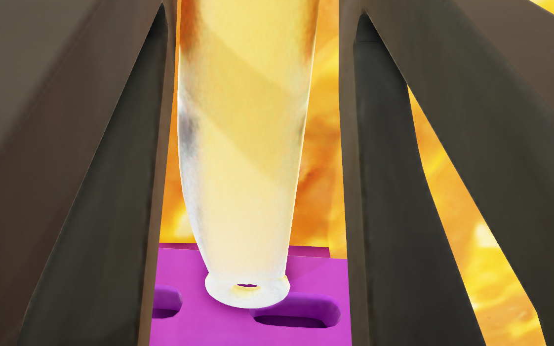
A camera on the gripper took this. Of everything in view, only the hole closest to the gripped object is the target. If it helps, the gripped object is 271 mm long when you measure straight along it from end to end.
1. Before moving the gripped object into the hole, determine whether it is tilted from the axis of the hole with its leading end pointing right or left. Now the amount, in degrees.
2° right

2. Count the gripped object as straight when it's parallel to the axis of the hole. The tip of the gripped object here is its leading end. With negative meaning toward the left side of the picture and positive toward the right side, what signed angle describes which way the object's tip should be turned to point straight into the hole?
-2°

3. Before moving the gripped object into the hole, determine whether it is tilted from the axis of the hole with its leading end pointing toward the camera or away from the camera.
toward

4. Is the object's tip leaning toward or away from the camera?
It's leaning toward the camera.

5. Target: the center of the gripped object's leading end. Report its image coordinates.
(247, 303)

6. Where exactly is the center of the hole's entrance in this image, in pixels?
(295, 309)

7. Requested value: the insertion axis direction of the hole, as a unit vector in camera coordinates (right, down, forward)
[-0.04, 0.51, 0.86]

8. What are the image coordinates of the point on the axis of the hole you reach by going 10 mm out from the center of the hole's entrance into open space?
(299, 298)

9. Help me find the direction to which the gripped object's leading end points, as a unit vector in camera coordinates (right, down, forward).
[-0.02, 0.63, 0.77]

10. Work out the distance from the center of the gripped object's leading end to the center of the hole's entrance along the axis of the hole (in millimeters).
3.2

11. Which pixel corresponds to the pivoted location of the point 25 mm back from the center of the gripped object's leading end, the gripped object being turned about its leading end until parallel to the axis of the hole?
(249, 271)

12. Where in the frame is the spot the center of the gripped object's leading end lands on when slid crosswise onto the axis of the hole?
(296, 305)

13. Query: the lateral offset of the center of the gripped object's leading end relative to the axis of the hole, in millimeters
13.8
